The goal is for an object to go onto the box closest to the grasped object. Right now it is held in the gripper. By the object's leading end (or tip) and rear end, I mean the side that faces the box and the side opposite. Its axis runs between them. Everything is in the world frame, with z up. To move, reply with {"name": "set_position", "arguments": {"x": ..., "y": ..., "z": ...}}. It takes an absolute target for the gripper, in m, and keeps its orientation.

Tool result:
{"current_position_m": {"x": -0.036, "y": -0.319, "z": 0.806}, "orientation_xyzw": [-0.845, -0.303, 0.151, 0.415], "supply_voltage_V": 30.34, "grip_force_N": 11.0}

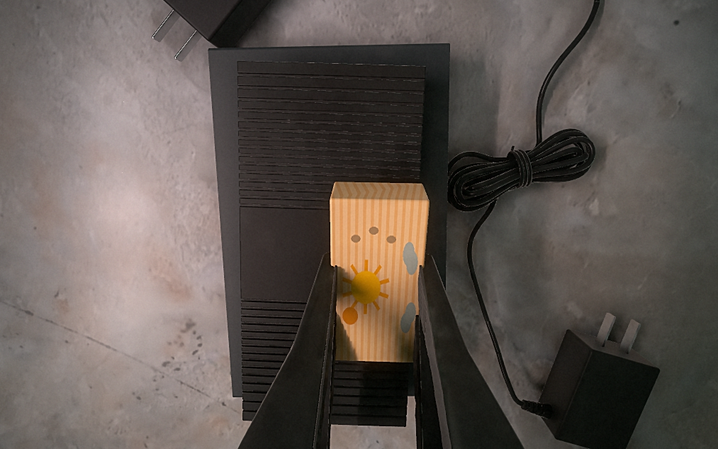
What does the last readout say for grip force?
11.0 N
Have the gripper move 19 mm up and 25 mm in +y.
{"name": "set_position", "arguments": {"x": -0.036, "y": -0.294, "z": 0.825}}
